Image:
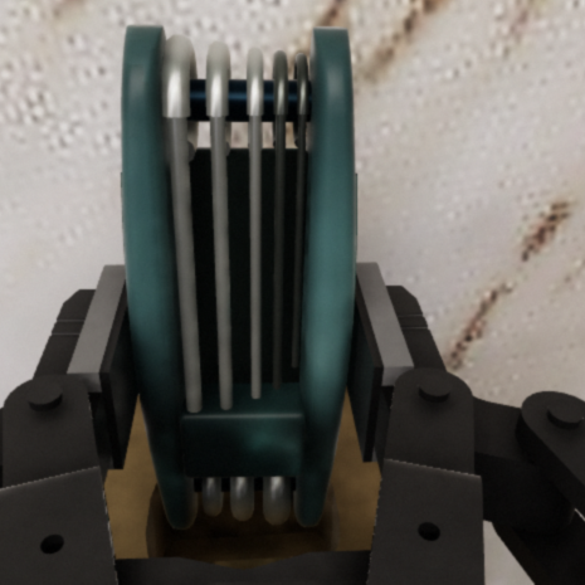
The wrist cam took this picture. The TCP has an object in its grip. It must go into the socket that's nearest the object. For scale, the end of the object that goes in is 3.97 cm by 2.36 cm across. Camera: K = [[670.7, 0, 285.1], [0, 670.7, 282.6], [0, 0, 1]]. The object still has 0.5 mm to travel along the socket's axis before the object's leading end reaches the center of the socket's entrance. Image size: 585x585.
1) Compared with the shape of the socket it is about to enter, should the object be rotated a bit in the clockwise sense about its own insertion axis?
No
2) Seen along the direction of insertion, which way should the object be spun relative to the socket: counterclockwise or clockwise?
It should be spun counterclockwise.
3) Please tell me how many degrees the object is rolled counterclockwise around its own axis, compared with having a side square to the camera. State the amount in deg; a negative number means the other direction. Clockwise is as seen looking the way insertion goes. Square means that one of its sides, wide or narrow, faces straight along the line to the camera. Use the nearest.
-1
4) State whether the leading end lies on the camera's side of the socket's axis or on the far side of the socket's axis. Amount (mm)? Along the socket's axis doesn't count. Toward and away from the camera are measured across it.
0 mm
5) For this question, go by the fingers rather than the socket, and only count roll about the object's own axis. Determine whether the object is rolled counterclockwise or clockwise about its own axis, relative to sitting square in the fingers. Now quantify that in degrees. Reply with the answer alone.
1° clockwise
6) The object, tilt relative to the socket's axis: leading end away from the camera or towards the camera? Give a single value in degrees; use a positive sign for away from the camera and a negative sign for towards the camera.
5
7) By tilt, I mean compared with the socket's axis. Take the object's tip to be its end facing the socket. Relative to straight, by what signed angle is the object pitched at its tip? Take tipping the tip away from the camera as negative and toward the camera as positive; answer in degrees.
-5°
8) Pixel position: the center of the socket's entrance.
[243, 510]
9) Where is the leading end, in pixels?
[245, 509]
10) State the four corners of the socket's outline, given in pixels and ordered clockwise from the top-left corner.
[153, 472], [328, 463], [346, 553], [140, 566]
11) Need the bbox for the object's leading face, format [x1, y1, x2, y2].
[171, 490, 318, 530]
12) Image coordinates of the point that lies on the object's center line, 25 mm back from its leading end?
[244, 433]
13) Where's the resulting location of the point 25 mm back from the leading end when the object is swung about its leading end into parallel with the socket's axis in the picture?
[242, 426]
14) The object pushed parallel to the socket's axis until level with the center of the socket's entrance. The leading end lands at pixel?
[245, 511]
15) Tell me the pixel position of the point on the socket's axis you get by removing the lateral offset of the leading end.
[243, 508]
